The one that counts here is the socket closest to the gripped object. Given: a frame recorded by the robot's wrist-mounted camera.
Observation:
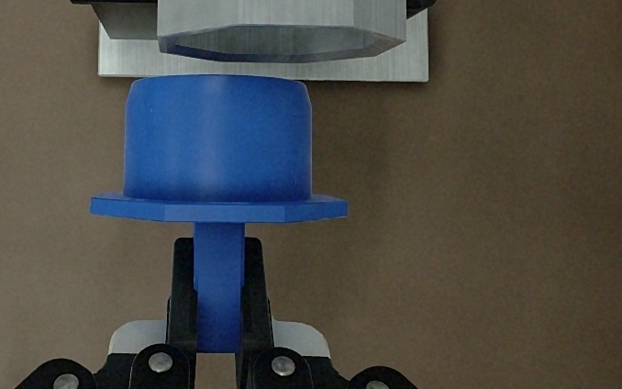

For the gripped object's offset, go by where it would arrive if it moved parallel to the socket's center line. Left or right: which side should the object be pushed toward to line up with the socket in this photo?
right

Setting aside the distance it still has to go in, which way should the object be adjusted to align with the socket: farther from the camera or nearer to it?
Nearer

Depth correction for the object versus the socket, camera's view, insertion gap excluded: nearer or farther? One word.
nearer

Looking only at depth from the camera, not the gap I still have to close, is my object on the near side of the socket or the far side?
It's on the far side.
